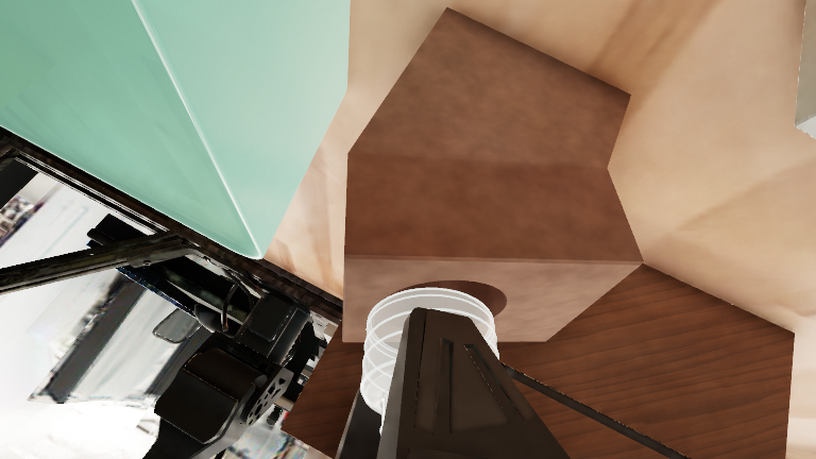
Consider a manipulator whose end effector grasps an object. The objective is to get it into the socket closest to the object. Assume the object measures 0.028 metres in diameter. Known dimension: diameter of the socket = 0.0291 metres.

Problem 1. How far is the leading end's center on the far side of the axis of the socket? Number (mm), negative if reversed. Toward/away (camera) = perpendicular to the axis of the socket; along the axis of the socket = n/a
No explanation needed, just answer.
-0.4

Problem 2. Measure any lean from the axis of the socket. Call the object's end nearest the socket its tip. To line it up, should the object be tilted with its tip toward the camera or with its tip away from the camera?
Tilt it 13° with its tip toward the camera.

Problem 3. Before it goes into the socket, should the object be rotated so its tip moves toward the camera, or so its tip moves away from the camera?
It should be rotated so its tip moves toward the camera.
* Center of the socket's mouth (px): (441, 308)
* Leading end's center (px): (430, 325)
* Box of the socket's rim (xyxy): [377, 280, 507, 330]
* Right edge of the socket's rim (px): (506, 303)
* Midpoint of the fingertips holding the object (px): (419, 346)
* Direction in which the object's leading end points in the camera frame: [0.03, -0.70, 0.71]
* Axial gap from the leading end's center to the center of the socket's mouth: 3.9 mm
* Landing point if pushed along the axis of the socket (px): (428, 309)
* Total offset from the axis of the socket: 3.0 mm
